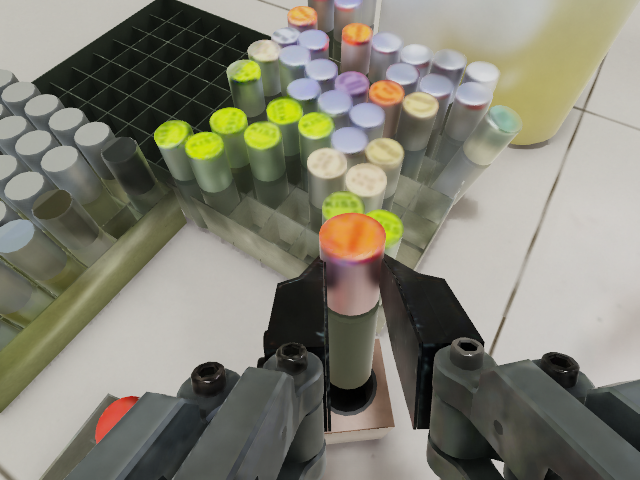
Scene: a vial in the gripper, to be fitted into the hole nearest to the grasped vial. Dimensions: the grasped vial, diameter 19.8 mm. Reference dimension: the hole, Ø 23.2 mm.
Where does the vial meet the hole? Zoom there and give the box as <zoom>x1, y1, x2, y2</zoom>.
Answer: <zoom>230, 270, 440, 480</zoom>
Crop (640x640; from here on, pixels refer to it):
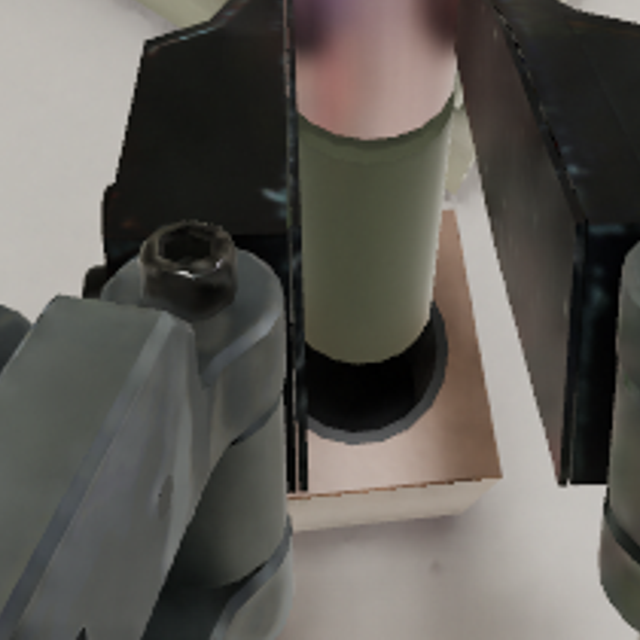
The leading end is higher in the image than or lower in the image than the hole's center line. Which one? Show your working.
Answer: Leading end at [357, 302], hole at [354, 344]
Gap along the axis ≈ 8.3 mm
Pushed straight in, it lands at [354, 316]
Its miss has a component of 27.8 px toward the top of the picture
Scale that way ≈ 7.21 px/mm
Offset = 27.8 / 7.21 = 3.9 mm
=> Higher
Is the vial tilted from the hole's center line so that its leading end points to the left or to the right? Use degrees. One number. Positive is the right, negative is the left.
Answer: +1
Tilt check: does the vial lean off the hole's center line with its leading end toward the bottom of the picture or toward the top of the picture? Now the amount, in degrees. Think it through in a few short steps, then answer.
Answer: Leading end at [357, 302]
50 mm back along its center line: [366, 71]
If it were straight, that would be at [383, 181]
The difference has a component of 116.7 px toward the top of the picture
At about 8.82 px/mm, that's 116.7 / 8.82 = 13.2 mm
Its tail end leans asin(13.2 / 50) = 15° that way, so its leading end points toward the bottom of the picture
=> Down, 15 deg
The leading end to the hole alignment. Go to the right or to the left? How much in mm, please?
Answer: Left, 0.2 mm
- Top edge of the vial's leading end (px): [355, 240]
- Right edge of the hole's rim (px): [437, 344]
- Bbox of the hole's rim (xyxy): [272, 262, 436, 432]
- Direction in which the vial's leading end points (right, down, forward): [0.03, 0.73, 0.69]
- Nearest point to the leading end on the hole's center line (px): [357, 330]
